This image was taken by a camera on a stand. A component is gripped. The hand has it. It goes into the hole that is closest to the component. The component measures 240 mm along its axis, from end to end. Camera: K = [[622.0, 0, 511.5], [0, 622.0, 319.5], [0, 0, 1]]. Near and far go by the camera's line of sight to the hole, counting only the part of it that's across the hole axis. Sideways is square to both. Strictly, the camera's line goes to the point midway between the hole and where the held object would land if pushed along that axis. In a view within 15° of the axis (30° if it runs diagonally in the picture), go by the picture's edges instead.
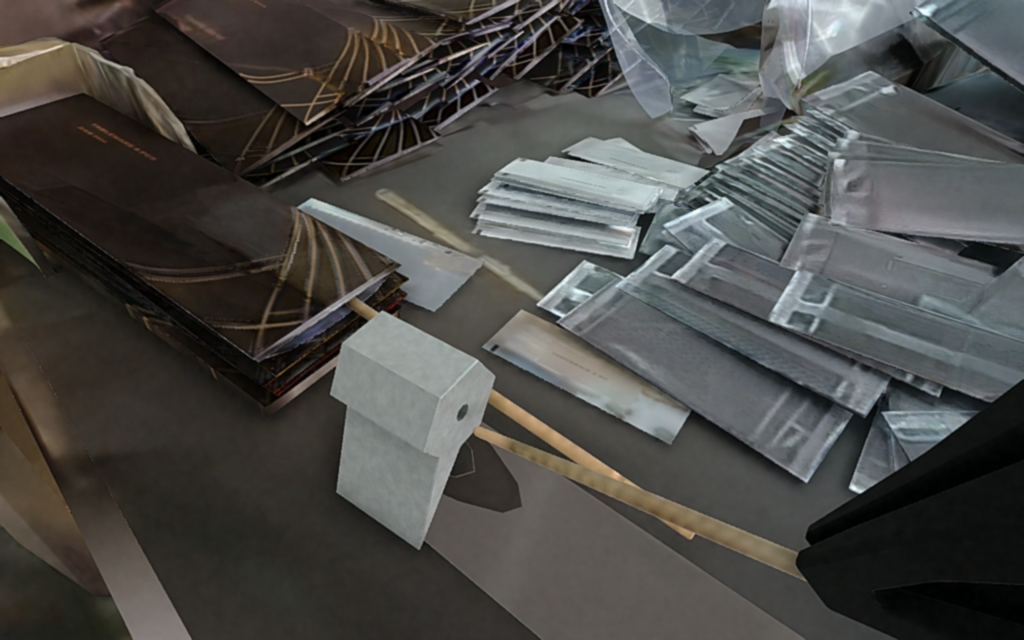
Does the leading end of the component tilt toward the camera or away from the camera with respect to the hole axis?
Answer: Away
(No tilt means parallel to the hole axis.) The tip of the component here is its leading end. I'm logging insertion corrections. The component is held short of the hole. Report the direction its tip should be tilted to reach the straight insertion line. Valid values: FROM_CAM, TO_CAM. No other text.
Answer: TO_CAM
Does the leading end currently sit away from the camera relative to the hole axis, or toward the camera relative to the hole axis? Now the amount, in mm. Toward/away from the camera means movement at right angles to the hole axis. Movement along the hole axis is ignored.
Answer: 0 mm
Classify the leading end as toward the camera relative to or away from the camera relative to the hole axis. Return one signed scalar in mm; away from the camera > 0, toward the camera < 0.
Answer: 0
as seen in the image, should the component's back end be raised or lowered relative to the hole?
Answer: it should be lowered.
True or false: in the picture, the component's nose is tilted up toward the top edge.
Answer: False
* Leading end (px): [475, 430]
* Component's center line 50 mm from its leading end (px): [617, 489]
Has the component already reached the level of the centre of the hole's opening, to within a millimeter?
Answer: No
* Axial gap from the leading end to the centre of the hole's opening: 7 mm
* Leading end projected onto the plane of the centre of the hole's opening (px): [457, 420]
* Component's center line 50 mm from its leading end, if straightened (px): [617, 511]
